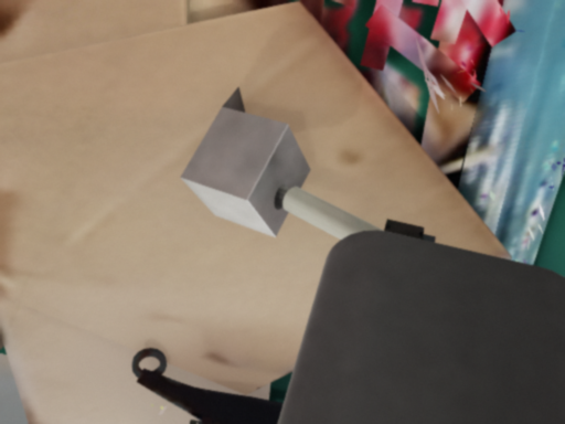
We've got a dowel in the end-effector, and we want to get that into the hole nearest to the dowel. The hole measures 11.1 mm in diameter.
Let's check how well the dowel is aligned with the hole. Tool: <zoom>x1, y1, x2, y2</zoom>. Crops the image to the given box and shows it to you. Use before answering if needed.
<zoom>220, 120, 360, 260</zoom>
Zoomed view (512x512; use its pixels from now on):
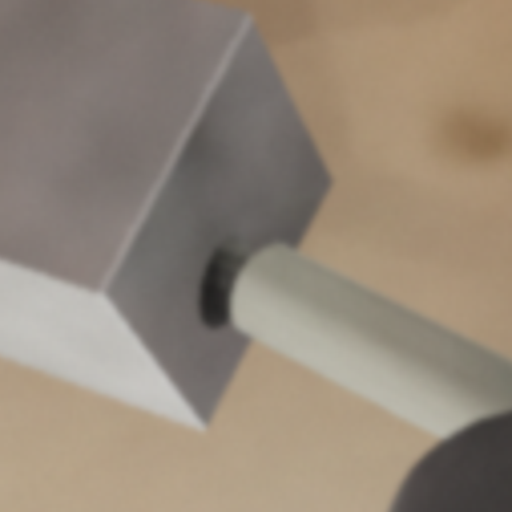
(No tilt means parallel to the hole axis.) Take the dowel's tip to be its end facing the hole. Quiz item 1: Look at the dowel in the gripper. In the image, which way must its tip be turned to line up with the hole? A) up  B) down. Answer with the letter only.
B
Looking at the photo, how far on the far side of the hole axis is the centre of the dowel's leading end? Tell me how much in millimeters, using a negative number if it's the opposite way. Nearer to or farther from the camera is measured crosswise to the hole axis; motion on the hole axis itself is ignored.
-4.8
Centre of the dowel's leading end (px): x=253, y=283
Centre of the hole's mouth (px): x=226, y=281
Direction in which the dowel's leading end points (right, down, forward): [-0.79, -0.43, 0.43]
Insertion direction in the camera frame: [-0.85, -0.29, 0.44]
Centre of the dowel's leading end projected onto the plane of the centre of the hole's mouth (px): x=209, y=268
